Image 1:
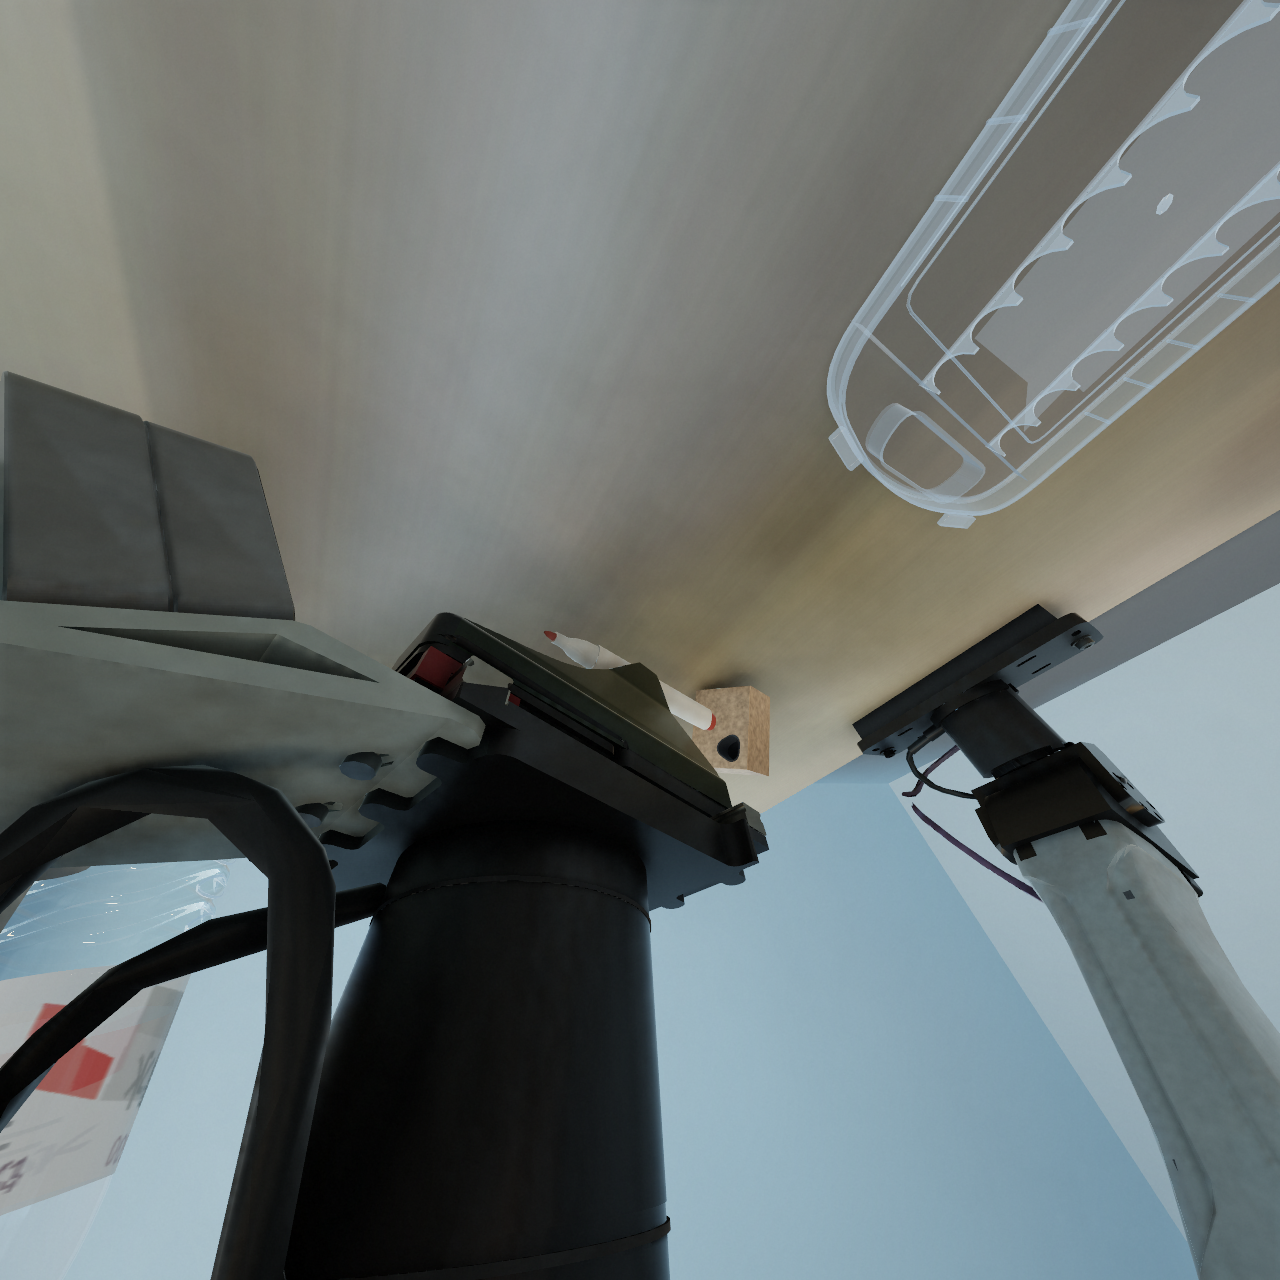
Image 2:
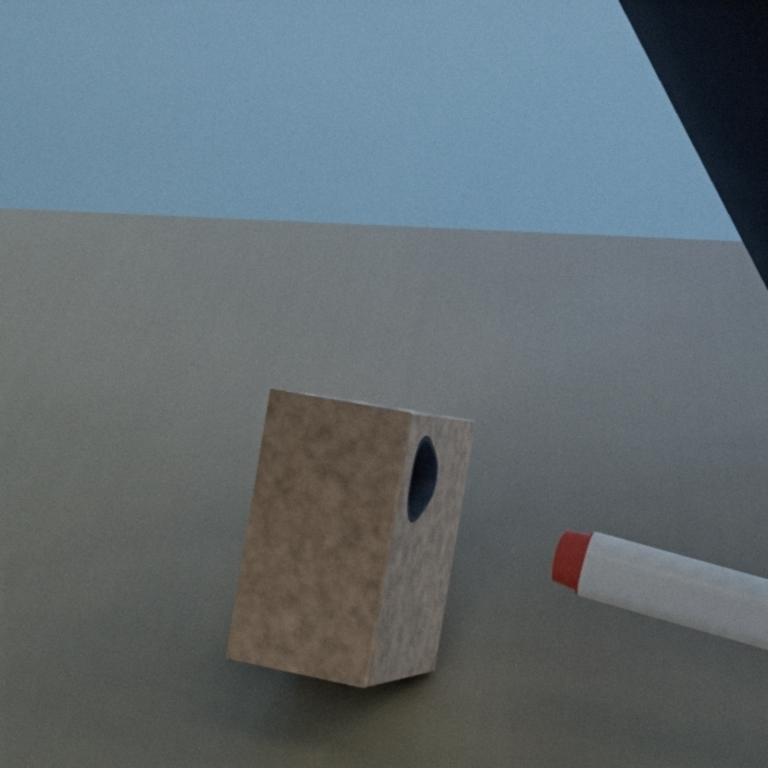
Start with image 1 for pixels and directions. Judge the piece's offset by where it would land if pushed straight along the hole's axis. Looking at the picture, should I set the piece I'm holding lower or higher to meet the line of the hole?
lower
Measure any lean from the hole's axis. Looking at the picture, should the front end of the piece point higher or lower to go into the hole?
higher
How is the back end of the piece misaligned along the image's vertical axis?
Tilted up
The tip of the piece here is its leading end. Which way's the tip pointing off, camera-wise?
Toward the camera.
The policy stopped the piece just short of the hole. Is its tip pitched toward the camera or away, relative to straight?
Its tip is pitched toward the camera.
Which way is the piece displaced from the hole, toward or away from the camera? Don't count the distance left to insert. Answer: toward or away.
toward
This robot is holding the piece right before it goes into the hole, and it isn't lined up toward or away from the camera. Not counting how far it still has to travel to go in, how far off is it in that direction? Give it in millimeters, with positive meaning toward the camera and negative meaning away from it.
+0.9 mm
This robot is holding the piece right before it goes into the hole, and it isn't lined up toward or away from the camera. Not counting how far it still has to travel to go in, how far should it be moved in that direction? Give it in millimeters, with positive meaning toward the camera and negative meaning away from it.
-0.9 mm
